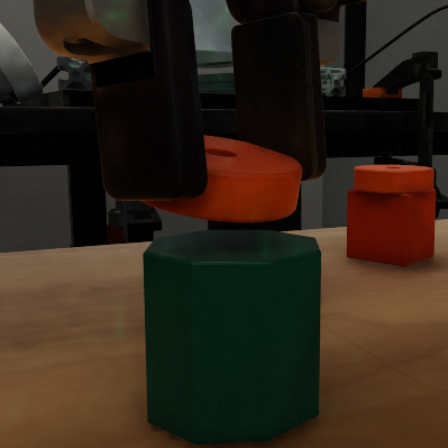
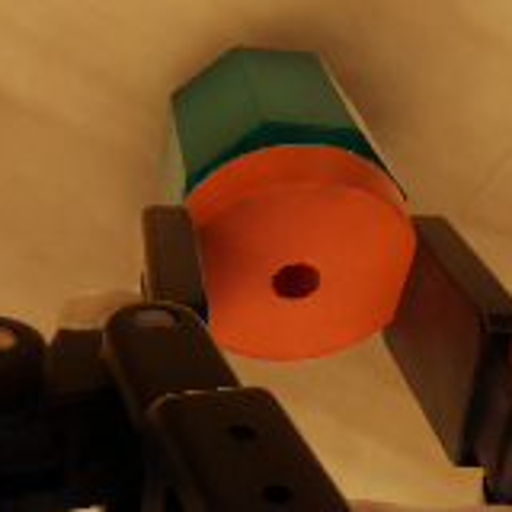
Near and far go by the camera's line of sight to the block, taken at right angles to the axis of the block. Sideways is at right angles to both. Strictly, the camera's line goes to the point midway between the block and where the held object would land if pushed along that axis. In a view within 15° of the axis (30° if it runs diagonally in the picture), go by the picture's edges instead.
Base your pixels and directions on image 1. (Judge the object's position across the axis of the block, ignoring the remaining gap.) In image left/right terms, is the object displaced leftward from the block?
Yes
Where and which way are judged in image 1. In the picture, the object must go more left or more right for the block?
More right
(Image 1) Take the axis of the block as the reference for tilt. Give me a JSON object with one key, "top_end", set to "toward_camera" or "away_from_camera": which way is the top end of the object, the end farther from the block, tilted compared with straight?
{"top_end": "toward_camera"}
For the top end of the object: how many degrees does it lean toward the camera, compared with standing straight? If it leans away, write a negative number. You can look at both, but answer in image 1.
+8°
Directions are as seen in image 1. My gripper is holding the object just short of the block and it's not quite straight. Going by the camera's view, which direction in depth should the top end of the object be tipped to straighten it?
Away from the camera
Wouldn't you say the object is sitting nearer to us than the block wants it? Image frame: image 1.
No
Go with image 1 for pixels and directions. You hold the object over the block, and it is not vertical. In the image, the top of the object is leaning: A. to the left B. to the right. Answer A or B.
B
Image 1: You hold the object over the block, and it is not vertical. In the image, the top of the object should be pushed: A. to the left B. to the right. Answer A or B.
A
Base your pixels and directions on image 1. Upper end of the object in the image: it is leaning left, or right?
right
